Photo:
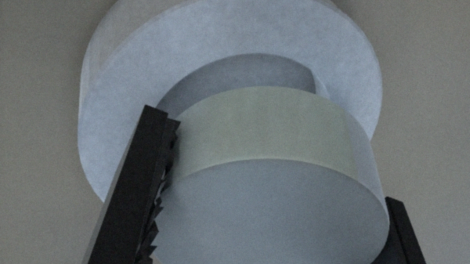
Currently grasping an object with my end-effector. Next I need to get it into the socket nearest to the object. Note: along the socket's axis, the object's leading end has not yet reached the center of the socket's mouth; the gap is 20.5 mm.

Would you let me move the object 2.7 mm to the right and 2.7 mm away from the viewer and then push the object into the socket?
Not yet. That move goes the wrong way. Tilt the object's tail end 17° to the right, pivoting on its leading end. Move the object 2.7 mm to the left and 2.7 mm away from the viewer. Then push it straight in.
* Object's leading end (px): (264, 170)
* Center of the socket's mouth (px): (242, 140)
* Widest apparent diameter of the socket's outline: 195 px
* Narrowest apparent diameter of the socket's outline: 147 px
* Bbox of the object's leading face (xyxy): [158, 84, 372, 231]
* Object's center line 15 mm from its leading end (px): (264, 207)
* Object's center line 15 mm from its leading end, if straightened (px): (279, 204)
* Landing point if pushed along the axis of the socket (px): (247, 133)
